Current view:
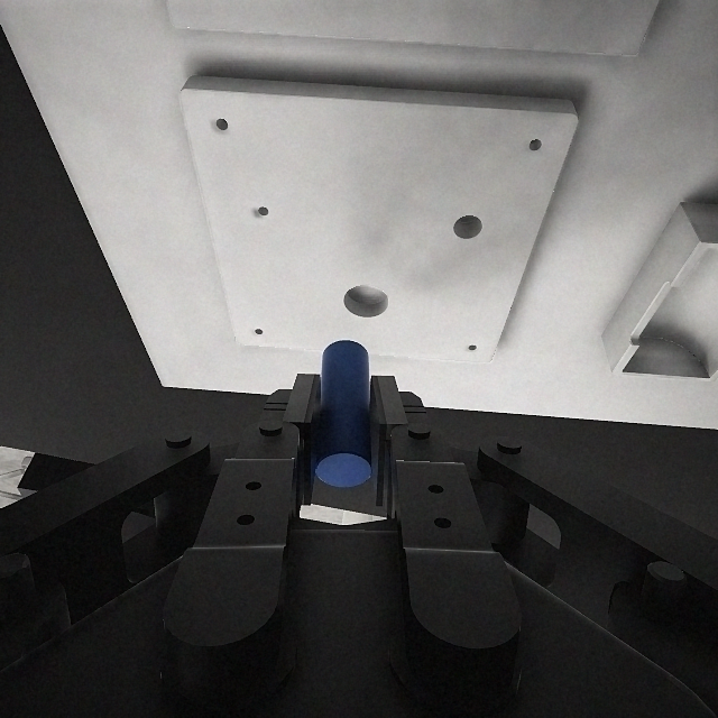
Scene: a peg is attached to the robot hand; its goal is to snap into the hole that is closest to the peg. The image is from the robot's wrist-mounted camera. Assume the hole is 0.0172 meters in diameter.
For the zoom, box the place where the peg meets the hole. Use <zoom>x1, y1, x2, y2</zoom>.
<zoom>110, 210, 480, 580</zoom>
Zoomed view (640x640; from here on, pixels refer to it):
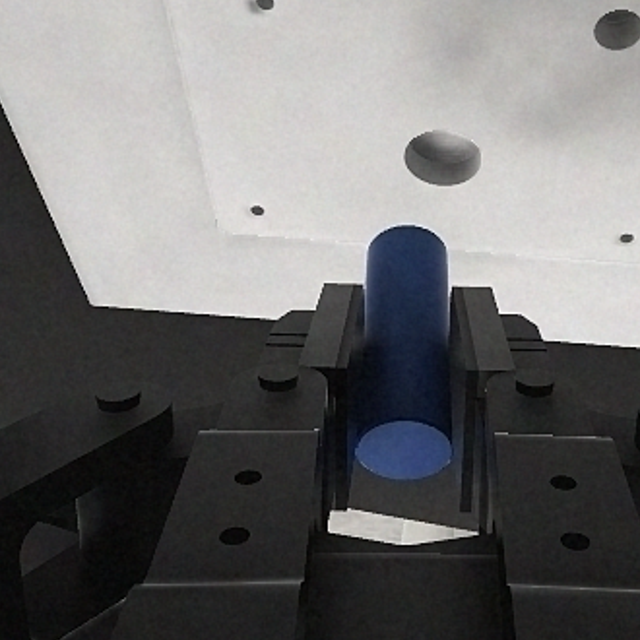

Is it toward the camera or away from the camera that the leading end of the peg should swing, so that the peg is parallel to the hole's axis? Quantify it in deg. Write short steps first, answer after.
Leading end at (407, 255)
30 mm back along its center line: (405, 364)
If it were straight, that would be at (392, 383)
The difference has a component of 16.8 px toward the camera
At about 2.91 px/mm, that's 16.8 / 2.91 = 5.8 mm
Its rear end leans asin(5.8 / 30) = 11° that way, so its leading end points away from the camera
=> 11° toward

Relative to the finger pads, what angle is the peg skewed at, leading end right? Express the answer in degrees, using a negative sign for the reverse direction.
0

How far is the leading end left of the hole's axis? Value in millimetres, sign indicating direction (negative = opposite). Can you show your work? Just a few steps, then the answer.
Leading end at (407, 255), hole at (442, 159)
Gap along the axis ≈ 29.5 mm
Pushed straight in, it lands at (419, 152)
Its miss has a component of 24.5 px left
Scale that way ≈ 4.48 px/mm
Offset = 24.5 / 4.48 = 5.5 mm
=> 5.5

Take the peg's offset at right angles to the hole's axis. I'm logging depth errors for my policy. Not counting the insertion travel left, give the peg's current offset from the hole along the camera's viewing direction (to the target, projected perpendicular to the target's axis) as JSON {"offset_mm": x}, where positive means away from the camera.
{"offset_mm": -1.4}

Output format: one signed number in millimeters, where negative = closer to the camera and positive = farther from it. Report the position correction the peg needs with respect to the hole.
1.4

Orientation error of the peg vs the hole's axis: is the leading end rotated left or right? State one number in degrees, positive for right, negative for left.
-4

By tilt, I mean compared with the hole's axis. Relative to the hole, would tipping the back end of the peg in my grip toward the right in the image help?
No
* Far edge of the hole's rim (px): (439, 185)
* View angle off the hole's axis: 45°
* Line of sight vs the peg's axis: 40°
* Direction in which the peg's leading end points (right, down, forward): [-0.01, -0.65, 0.76]
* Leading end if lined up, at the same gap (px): (433, 262)
